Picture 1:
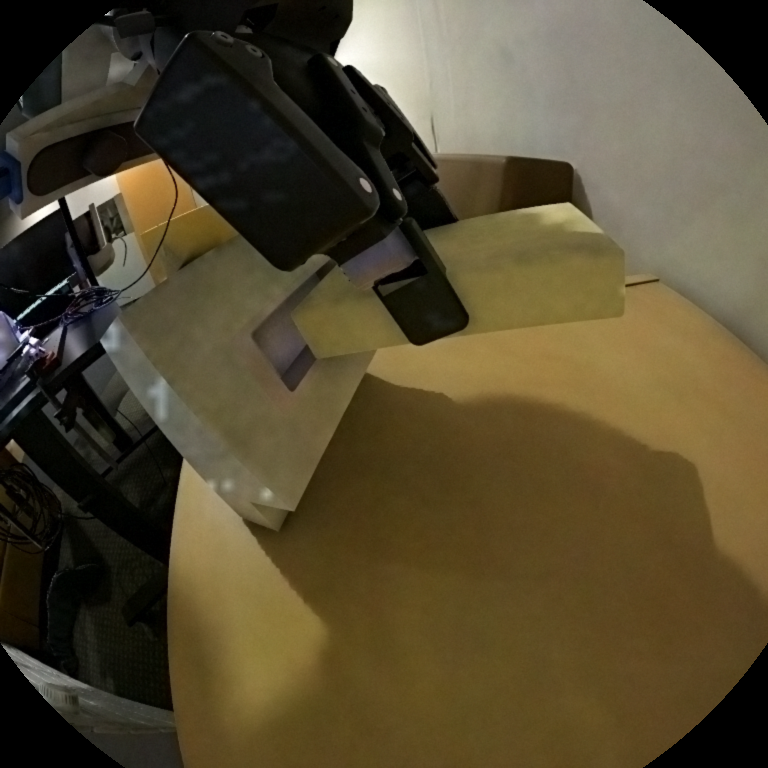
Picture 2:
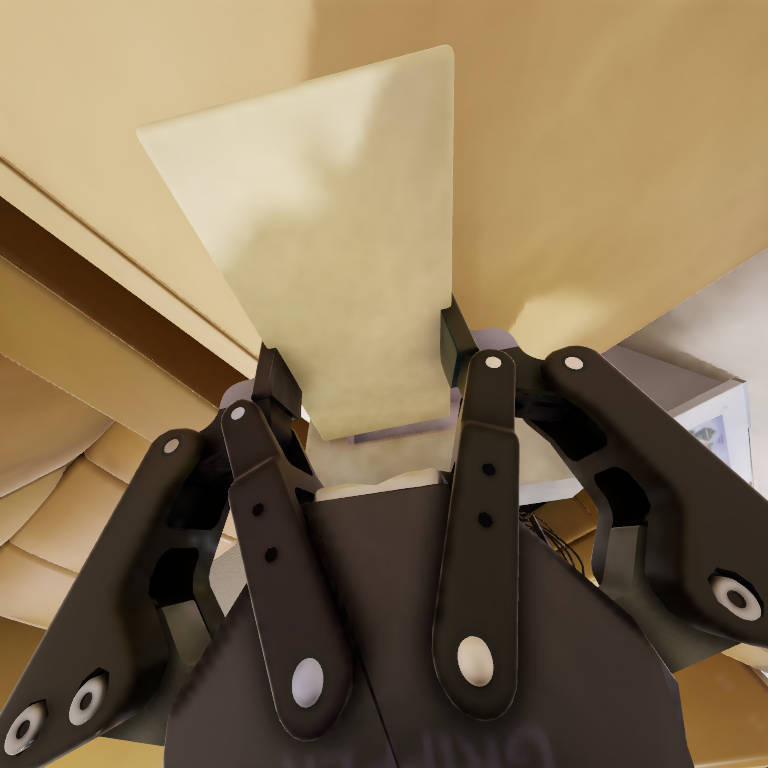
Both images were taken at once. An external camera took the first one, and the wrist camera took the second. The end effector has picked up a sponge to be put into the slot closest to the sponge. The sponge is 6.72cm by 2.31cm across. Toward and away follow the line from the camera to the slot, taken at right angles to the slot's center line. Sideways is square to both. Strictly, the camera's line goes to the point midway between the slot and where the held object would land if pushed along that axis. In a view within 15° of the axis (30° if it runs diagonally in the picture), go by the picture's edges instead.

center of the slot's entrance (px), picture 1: [315, 313]
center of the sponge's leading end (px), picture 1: [334, 297]
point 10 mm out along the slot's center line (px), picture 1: [333, 307]
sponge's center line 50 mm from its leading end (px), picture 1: [437, 272]
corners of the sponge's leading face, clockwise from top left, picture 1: [349, 250], [365, 286], [315, 361], [287, 314]
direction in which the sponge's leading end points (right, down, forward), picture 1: [-0.89, 0.09, 0.44]
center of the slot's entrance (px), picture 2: [411, 412]
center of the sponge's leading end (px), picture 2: [384, 413]
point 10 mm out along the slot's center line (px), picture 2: [410, 400]
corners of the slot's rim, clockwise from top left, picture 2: [347, 403], [468, 382], [487, 422], [347, 445]
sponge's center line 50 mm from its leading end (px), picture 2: [362, 335]
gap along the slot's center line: 2 mm
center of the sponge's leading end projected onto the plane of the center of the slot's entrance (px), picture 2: [384, 415]
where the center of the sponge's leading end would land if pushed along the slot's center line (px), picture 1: [330, 298]

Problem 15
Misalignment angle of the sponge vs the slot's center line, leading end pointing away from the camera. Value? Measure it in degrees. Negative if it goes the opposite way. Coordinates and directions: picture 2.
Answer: -3

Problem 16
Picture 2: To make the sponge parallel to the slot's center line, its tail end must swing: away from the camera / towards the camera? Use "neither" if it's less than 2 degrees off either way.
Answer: towards

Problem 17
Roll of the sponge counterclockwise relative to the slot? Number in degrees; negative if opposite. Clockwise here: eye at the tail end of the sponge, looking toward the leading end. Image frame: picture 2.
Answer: 1

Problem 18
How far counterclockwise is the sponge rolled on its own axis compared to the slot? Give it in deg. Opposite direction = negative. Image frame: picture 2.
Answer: 1

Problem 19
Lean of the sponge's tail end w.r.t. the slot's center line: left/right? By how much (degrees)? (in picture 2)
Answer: left, 2 degrees

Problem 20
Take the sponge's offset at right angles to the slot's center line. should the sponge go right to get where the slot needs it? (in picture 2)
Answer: yes

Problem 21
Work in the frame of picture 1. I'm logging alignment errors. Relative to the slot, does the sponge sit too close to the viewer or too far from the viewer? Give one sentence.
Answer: It sits too far from the viewer.

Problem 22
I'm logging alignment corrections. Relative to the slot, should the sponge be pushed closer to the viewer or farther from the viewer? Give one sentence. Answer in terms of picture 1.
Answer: It should be pushed closer to the viewer.
